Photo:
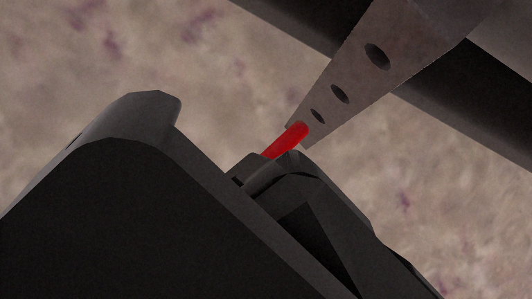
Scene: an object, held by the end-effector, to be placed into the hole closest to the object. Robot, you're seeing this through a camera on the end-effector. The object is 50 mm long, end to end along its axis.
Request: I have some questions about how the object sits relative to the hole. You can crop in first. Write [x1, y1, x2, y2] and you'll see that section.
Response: [250, 60, 370, 180]
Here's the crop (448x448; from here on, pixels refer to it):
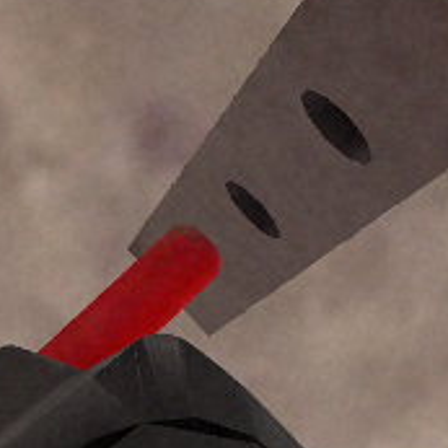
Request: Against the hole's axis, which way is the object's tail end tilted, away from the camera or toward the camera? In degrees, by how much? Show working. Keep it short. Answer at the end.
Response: Leading end at (207, 240)
10 mm back along its center line: (128, 314)
If it were straight, that would be at (127, 314)
The difference has a component of 0.2 px toward the camera
At about 1.9 px/mm, that's 0.2 / 1.9 = 0.1 mm
Its tail end leans asin(0.1 / 10) = 1° that way, so its leading end points away from the camera
So: Toward, 1°
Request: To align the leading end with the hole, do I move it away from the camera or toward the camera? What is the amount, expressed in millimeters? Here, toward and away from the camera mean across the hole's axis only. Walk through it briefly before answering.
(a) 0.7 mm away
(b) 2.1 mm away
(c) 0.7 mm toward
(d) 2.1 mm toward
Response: Leading end at (207, 240), hole at (336, 127)
Gap along the axis ≈ 16.7 mm
Pushed straight in, it lands at (338, 119)
Its miss has a component of 7.6 px toward the camera
Scale that way ≈ 3.59 px/mm
Offset = 7.6 / 3.59 = 2.1 mm
So: b
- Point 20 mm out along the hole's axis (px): (181, 270)
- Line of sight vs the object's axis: 76°
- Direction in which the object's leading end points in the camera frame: [0.73, -0.67, 0.15]
